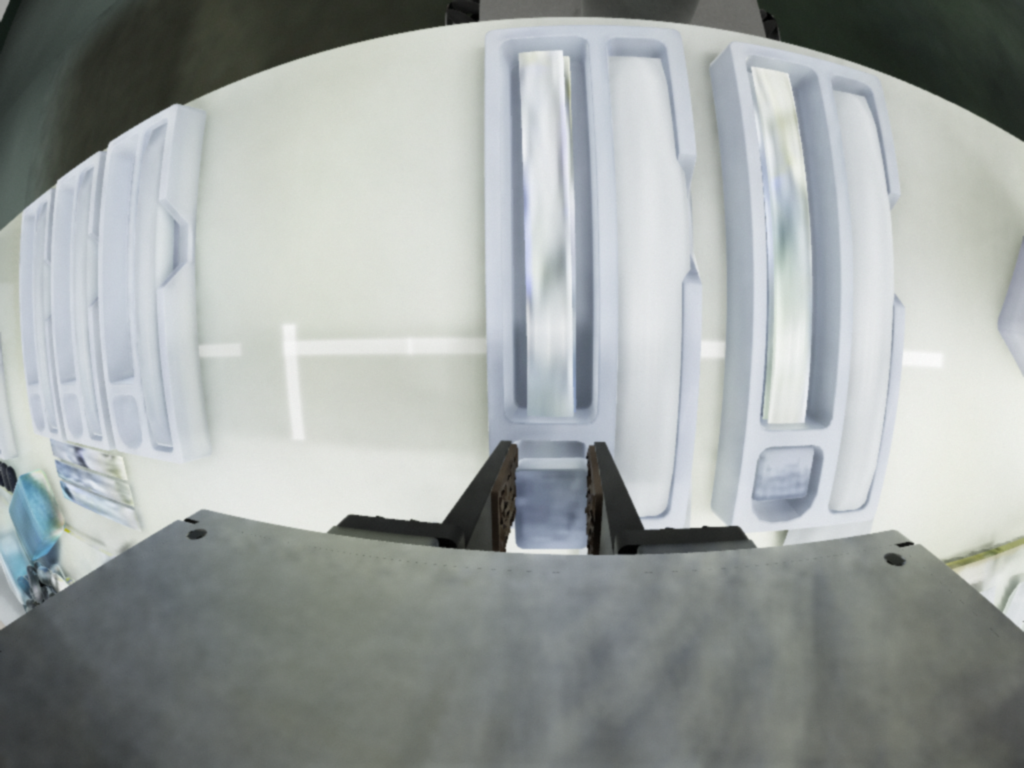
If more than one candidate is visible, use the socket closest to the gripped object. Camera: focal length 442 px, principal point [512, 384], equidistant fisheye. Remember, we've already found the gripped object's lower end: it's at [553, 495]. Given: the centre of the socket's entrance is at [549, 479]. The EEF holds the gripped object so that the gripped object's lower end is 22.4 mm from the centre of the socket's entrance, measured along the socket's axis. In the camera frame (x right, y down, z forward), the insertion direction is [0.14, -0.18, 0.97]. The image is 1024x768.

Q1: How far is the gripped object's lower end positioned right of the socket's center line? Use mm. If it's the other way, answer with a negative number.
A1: 3
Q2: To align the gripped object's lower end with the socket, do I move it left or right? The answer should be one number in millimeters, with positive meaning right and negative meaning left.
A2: -3
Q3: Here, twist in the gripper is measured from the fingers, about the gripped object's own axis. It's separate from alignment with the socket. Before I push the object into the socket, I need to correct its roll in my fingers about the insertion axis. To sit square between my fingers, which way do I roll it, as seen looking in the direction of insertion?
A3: Clockwise
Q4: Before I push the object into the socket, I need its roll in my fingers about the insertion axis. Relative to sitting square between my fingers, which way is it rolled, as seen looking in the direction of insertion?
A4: Counterclockwise
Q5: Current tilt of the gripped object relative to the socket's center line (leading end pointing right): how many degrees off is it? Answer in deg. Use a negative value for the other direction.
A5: 0.0
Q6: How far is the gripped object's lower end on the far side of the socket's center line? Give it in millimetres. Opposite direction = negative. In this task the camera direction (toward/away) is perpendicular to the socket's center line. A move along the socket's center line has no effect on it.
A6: -3
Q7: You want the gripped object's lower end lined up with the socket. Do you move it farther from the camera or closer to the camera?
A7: Farther
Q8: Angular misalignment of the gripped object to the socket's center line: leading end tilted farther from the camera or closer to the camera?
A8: Farther
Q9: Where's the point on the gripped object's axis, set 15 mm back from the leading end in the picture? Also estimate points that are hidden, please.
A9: [551, 509]
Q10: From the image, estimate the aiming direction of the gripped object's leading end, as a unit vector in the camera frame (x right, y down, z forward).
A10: [0.13, -0.10, 0.99]
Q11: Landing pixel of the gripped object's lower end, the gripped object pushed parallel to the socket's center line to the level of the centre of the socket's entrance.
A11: [555, 474]
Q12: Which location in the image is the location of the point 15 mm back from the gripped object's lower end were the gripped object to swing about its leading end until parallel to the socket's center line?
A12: [551, 512]
